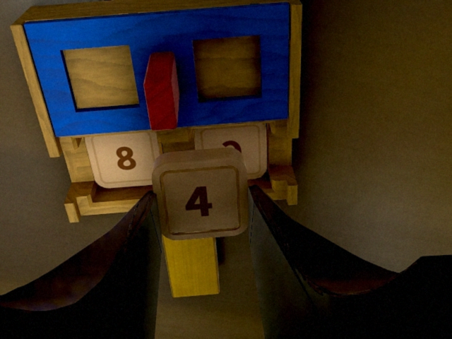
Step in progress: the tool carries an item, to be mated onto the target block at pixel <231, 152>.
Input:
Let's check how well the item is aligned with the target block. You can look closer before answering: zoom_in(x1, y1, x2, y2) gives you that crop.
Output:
zoom_in(40, 30, 290, 280)
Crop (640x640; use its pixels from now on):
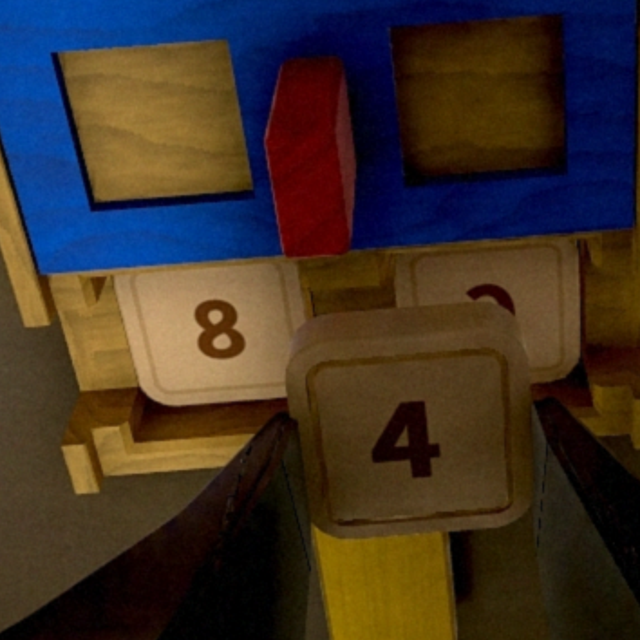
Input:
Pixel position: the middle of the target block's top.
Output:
[489, 313]
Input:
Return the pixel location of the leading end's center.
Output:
[412, 407]
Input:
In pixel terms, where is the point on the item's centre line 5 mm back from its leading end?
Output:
[413, 429]
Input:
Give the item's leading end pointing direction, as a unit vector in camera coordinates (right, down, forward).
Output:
[-0.06, -0.48, 0.87]
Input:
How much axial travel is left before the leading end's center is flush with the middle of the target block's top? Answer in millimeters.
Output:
38.9 mm
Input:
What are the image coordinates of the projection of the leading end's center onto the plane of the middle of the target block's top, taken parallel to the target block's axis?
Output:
[409, 255]
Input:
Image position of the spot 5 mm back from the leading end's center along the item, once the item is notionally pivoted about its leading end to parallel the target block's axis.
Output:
[413, 431]
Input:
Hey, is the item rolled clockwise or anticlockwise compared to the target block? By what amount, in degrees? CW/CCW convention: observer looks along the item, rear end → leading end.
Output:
0°
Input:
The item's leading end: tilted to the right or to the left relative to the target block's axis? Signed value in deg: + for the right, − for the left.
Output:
-1
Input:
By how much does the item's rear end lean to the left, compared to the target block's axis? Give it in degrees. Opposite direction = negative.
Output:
-1
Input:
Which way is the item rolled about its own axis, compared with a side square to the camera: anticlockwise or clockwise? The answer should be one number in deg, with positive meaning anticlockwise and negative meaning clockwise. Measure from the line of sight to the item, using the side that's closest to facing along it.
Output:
3
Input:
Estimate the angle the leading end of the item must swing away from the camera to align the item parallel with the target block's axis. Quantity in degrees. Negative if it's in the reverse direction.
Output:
-4
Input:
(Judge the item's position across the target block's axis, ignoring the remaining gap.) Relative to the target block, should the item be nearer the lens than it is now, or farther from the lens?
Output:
Farther
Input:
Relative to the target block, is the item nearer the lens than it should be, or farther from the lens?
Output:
Nearer
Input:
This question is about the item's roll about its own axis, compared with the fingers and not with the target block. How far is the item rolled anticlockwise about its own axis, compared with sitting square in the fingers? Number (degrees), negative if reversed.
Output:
2
